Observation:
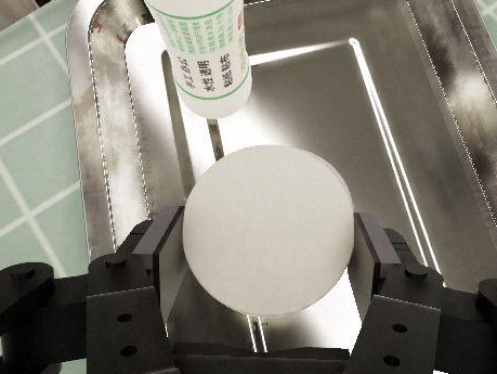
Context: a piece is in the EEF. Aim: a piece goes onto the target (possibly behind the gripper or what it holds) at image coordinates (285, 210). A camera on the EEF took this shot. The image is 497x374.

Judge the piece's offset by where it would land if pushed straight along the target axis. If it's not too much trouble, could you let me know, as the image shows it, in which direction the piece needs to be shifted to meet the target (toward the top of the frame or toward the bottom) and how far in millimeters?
Toward the top of the frame, 7.5 mm
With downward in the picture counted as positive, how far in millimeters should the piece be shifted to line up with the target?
-7.5 mm
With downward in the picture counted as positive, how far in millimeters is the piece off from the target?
+7.5 mm
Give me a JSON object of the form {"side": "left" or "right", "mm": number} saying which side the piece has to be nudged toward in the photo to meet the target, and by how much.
{"side": "right", "mm": 5.6}
